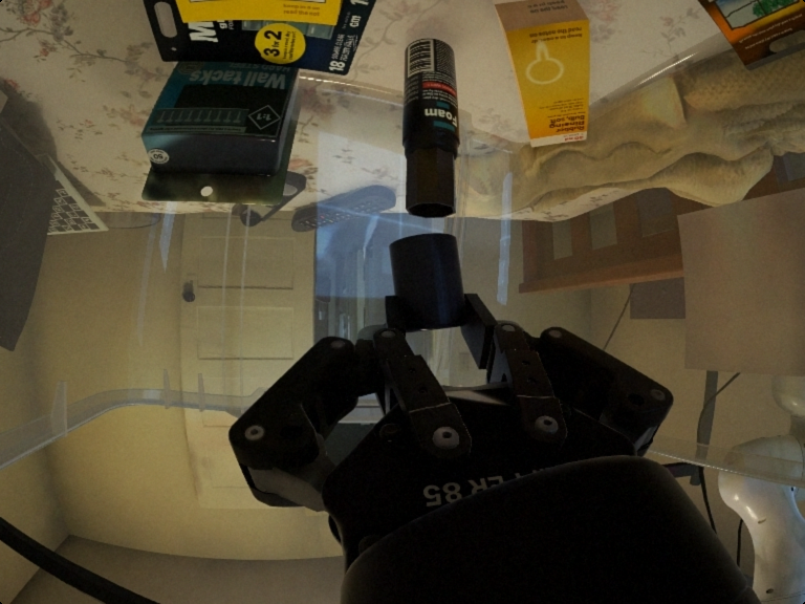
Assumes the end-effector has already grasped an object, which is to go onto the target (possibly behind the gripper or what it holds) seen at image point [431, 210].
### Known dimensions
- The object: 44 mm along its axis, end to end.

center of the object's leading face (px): [422, 243]
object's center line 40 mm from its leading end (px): [432, 321]
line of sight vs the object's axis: 76 degrees
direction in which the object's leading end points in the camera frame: [-0.12, -0.99, 0.08]
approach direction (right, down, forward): [0.02, -1.00, 0.06]
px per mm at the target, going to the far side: 0.6
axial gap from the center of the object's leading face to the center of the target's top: 22.1 mm
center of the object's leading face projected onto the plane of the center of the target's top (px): [422, 202]
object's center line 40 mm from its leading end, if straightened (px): [421, 322]
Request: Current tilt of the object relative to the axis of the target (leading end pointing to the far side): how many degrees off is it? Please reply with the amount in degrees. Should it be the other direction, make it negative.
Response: +1
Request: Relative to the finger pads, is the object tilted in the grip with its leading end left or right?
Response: left
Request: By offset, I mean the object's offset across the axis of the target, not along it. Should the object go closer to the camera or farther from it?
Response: Farther
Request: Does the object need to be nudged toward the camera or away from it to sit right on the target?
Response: Away from it
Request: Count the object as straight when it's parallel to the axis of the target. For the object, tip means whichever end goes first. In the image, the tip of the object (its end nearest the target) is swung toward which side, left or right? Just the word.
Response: left
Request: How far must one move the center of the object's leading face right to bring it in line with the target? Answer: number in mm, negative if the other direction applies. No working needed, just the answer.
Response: +4.5
